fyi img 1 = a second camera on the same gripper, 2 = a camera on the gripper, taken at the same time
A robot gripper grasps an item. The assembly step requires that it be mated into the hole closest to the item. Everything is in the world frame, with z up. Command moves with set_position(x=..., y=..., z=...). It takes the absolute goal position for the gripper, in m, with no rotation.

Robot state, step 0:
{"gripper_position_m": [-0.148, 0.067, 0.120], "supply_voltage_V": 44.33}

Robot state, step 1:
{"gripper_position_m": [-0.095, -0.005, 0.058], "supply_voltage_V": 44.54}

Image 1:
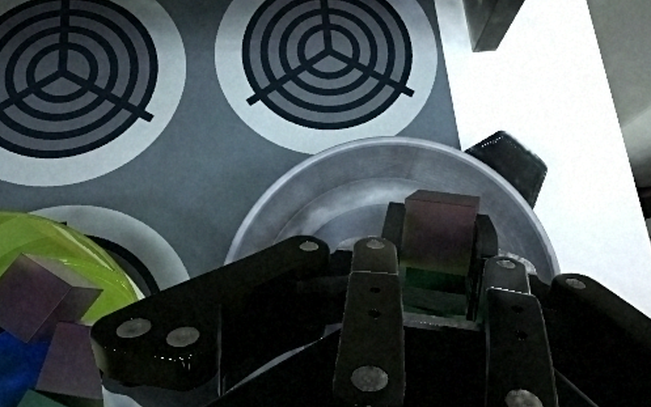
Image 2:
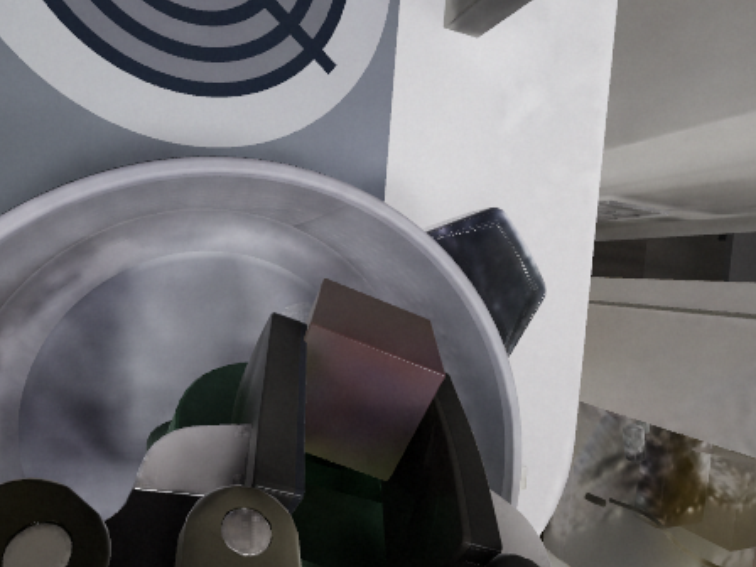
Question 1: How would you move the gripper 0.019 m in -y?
set_position(x=-0.095, y=-0.024, z=0.058)
